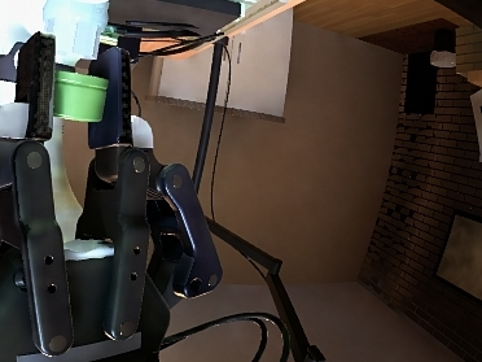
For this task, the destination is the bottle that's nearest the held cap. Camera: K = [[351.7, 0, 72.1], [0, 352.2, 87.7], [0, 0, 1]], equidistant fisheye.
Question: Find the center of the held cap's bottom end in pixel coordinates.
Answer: [72, 74]

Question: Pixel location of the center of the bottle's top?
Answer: [68, 54]

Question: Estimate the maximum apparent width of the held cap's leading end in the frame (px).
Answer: 72

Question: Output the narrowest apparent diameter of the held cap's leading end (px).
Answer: 3

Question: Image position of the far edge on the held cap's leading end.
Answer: [72, 75]

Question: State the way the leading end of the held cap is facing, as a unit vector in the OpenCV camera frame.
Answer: [0.16, -0.99, 0.00]

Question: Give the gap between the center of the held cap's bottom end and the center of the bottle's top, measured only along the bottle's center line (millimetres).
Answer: 7.4

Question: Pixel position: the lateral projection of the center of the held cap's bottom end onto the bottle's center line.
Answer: [65, 73]

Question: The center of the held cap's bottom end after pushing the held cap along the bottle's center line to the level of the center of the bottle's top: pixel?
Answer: [76, 54]

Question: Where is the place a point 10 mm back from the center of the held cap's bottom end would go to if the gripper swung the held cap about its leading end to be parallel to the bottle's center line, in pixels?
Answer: [68, 100]

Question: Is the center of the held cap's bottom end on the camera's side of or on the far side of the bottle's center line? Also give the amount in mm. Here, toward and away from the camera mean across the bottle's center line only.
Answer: Hard to tell from this view: somewhere between 12.0 mm to the camera's side and 13.0 mm to the far side. I'd look again from closer, or from another side.

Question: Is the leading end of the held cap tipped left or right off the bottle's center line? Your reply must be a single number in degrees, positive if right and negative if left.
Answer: 0
